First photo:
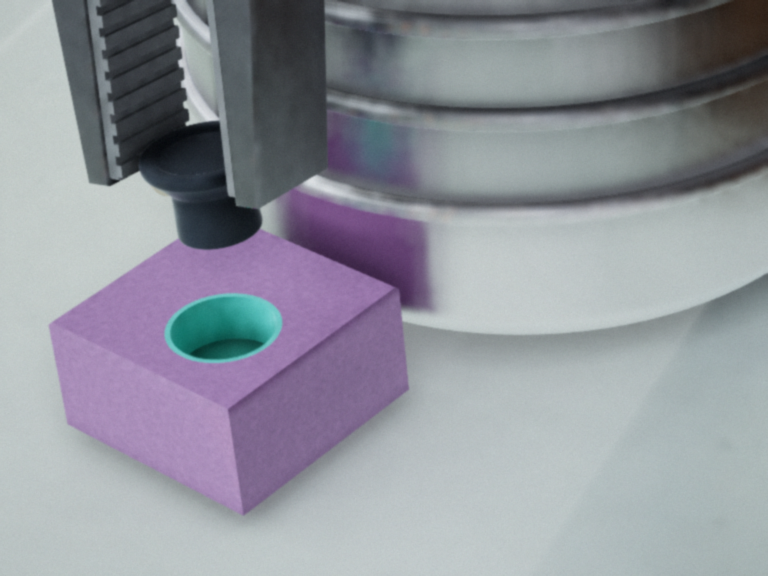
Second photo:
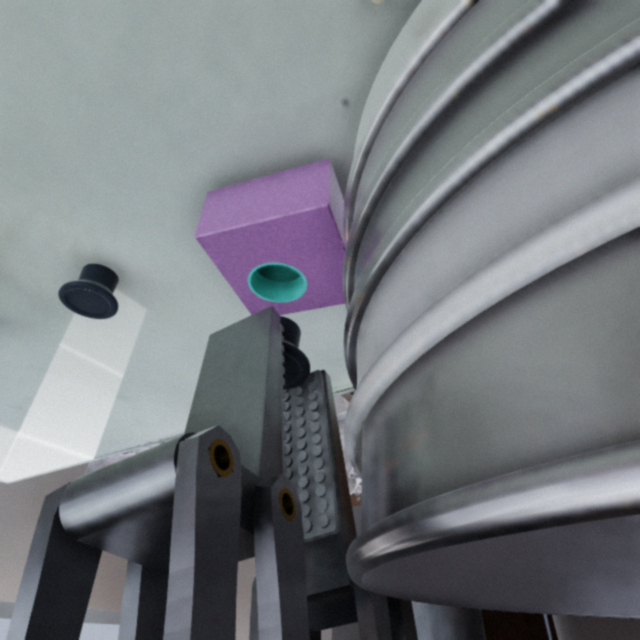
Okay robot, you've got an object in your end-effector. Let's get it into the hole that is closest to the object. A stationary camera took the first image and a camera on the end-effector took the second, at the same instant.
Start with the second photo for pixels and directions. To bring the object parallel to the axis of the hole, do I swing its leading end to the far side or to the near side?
near side
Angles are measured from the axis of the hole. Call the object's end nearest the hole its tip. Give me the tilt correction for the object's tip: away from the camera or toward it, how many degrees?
Toward the camera, 6°
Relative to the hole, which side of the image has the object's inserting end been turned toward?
Right
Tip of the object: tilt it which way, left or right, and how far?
2° to the left
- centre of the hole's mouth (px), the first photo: (223, 327)
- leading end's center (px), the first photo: (220, 229)
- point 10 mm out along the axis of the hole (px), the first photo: (217, 285)
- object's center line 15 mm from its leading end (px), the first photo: (205, 158)
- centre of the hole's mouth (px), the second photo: (277, 283)
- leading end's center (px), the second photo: (278, 331)
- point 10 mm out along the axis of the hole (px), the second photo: (275, 303)
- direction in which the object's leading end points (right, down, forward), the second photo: [0.05, -0.72, 0.69]
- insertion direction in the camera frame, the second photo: [0.03, -0.80, 0.60]
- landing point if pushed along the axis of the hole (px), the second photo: (283, 284)
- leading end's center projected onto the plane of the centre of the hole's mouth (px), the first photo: (234, 324)
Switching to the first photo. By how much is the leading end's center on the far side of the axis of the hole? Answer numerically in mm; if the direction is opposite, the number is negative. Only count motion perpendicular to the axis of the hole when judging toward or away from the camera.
0.6
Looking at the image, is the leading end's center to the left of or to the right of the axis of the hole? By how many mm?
right, 2.1 mm
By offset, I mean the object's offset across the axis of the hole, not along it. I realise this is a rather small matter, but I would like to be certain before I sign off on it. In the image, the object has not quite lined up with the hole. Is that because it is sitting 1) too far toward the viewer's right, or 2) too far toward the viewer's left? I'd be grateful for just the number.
1
